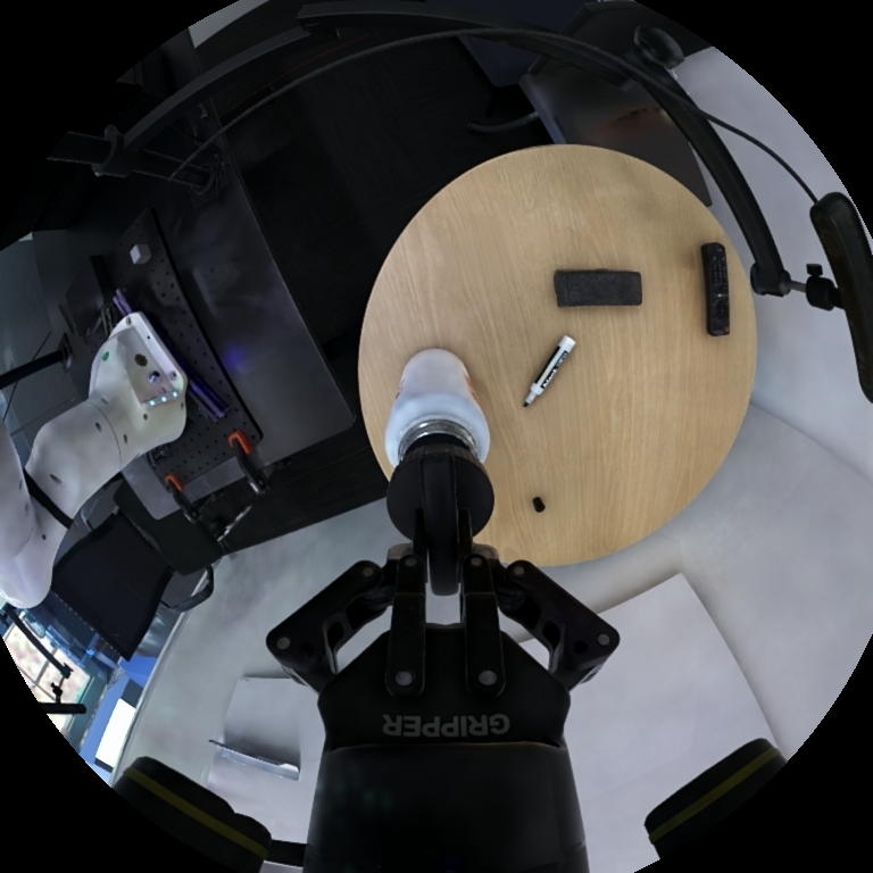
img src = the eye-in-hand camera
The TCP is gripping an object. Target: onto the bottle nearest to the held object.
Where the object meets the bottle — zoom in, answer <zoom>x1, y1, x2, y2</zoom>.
<zoom>320, 380, 560, 620</zoom>
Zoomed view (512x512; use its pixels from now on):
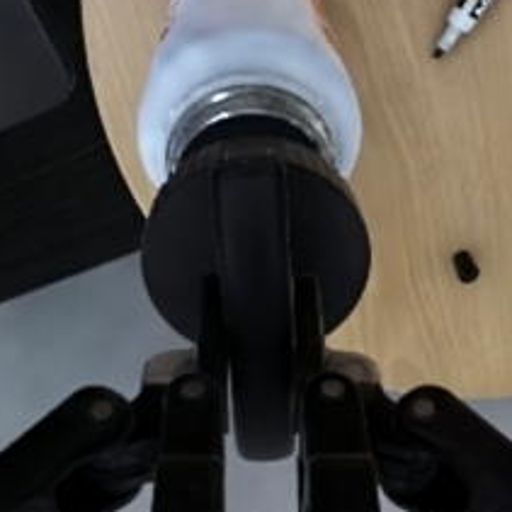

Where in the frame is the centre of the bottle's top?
(251, 182)

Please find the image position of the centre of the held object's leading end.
(254, 234)

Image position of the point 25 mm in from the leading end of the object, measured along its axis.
(256, 273)

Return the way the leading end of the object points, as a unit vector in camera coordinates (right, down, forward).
[-0.01, -0.30, 0.95]

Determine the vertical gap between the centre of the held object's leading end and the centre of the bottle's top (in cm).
3.1

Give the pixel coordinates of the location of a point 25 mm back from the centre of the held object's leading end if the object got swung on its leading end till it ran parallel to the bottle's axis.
(256, 284)

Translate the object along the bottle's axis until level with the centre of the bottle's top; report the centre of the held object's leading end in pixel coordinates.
(252, 184)

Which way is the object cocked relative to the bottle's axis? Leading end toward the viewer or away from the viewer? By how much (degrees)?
8.7° away

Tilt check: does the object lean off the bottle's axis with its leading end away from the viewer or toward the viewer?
Away
